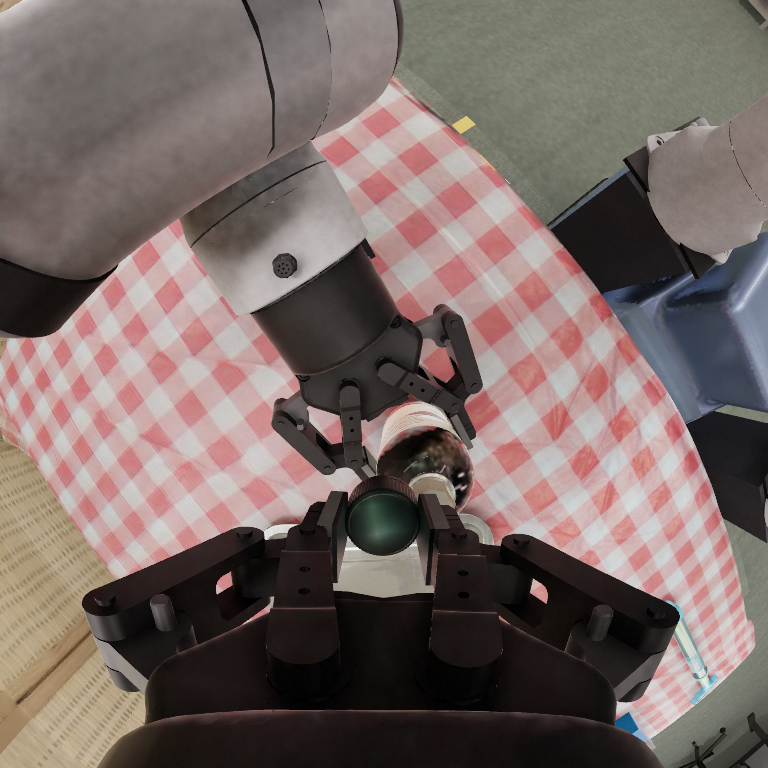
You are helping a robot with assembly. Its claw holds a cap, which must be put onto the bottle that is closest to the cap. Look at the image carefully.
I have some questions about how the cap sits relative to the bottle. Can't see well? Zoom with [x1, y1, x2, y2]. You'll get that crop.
[270, 360, 520, 610]
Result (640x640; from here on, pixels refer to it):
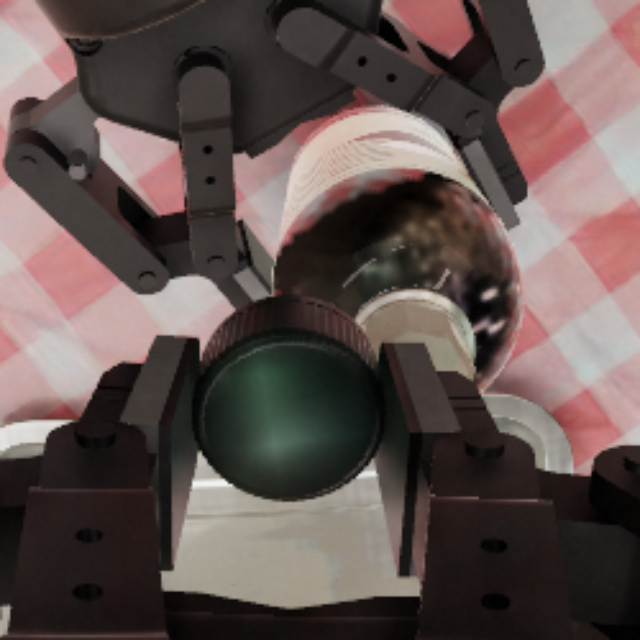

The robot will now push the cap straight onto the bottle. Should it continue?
Not yet. Move the cap 22.9 mm to the right and 17.1 mm further from the camera. Then guide it straight on.

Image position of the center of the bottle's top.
[415, 380]

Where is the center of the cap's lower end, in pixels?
[289, 378]

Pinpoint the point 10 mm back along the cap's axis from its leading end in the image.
[289, 403]

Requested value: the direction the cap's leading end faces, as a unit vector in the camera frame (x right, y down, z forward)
[0.00, -0.08, 1.00]

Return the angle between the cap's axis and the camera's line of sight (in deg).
23

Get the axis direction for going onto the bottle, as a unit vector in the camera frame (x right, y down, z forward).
[0.03, -0.09, 1.00]

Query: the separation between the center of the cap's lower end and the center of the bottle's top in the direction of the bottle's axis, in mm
33.1

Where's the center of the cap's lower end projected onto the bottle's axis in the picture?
[432, 455]

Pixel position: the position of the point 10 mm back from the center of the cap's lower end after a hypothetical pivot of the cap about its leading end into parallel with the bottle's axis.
[287, 403]
